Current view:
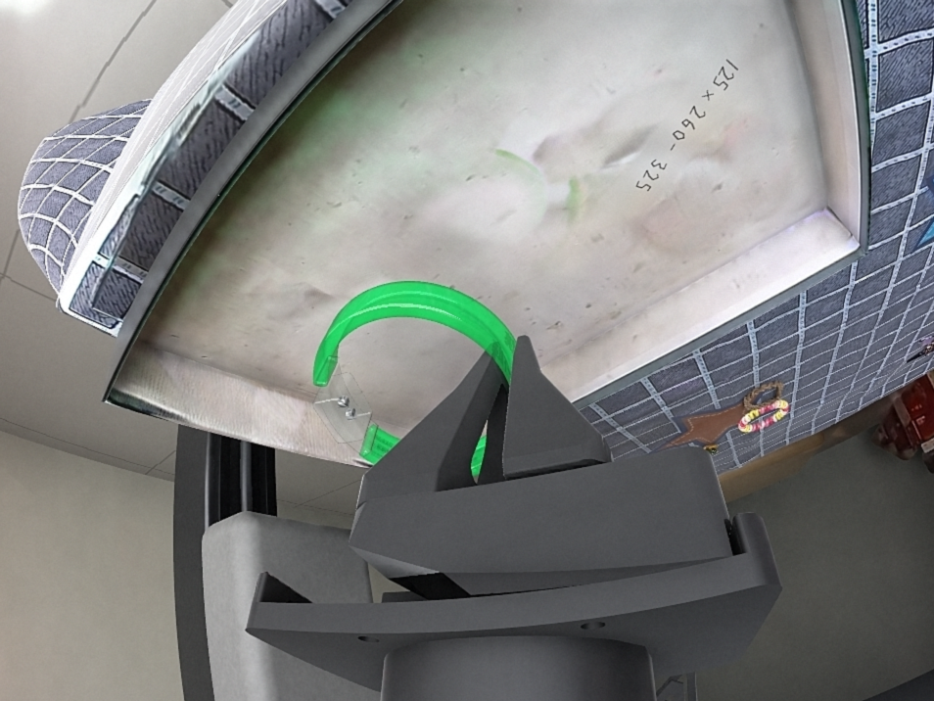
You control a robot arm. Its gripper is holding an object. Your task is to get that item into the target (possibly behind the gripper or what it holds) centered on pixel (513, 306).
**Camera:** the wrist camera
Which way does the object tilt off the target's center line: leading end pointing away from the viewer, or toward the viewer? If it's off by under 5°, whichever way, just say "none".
away
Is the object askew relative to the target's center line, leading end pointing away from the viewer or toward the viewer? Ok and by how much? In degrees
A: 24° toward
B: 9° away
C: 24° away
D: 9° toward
C
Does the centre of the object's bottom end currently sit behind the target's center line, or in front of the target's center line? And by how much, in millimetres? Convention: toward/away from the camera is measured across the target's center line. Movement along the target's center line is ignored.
behind, 7.1 mm
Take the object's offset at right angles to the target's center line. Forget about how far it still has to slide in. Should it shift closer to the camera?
Yes
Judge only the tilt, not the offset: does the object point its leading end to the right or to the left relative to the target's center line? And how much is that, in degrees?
right, 11°
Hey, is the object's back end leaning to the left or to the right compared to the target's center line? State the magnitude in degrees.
left, 11°
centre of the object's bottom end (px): (424, 378)
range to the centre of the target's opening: 17.9 cm
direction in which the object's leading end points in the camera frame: [0.03, -0.62, 0.78]
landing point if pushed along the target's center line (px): (418, 337)
